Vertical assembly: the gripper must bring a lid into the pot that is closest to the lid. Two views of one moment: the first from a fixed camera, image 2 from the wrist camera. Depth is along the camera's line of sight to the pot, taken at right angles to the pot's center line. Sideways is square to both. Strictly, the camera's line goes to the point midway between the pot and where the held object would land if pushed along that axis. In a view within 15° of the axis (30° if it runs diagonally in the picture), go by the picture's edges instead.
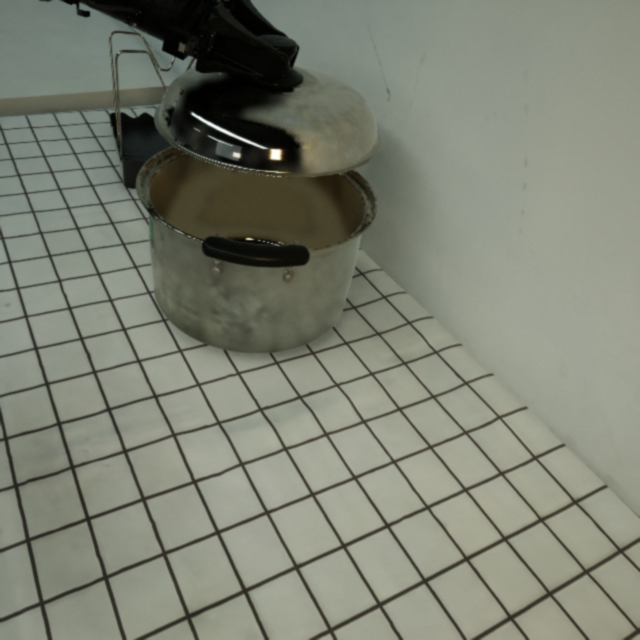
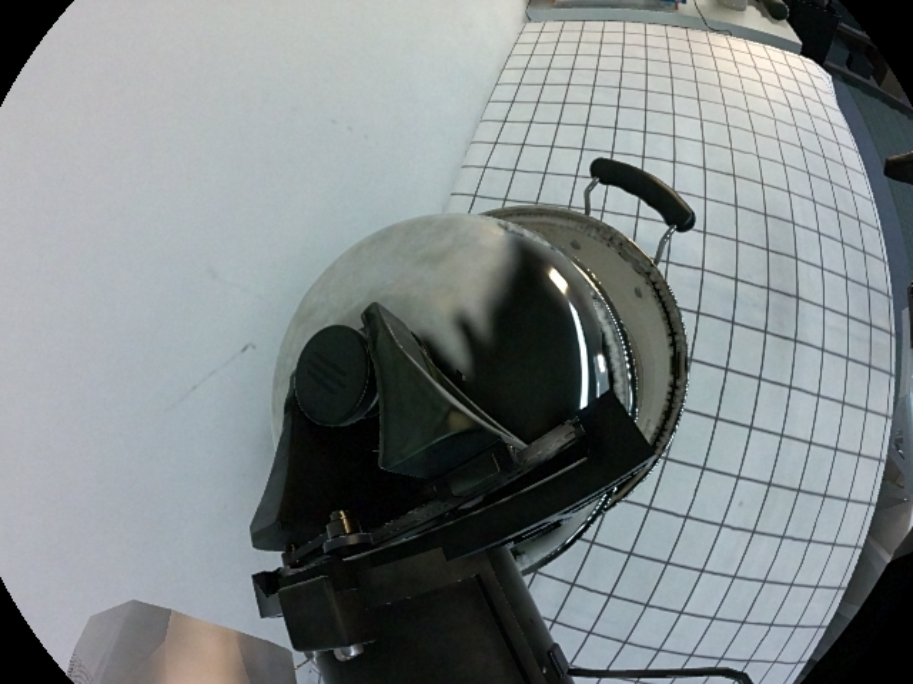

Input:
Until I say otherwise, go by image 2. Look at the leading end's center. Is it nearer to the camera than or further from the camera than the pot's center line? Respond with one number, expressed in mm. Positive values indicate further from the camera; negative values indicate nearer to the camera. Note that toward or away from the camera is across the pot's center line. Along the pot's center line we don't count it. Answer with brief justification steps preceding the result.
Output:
Image 2: leading end at (424, 395), pot at (507, 356)
Image 1: leading end at (270, 125), pot at (260, 186)
Let g be the gap along the axis, d the offset away from image 2's camera, and s the offset downward in image 2
s ≈ 40.8 mm
In image 2 it looks 19.5 mm out along the axis: 0.32 g + 0.91 d - 0.28 s = 19.5
In image 1 it looks 58.3 mm out along the axis: 0.89 g + 0.15 d + 0.43 s = 58.3
Solving: g = 42.6 mm, d = 19.0 mm
Final answer: +19.0
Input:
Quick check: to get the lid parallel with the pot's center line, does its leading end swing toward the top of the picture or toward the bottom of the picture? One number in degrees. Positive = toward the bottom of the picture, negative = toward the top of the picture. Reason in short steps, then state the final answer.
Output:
Leading end at (424, 395)
50 mm back along its center line: (370, 382)
If it were straight, that would be at (370, 381)
The difference has a component of 0.6 px toward the bottom of the picture
At about 2.38 px/mm, that's 0.6 / 2.38 = 0.3 mm
Its tail end leans asin(0.3 / 50) = 0° that way
Final answer: 0
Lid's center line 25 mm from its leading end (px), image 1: (272, 99)
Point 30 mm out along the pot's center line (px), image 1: (263, 156)
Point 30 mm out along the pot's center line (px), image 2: (494, 345)
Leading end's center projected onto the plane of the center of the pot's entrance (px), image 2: (454, 402)
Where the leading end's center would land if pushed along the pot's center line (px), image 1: (266, 165)
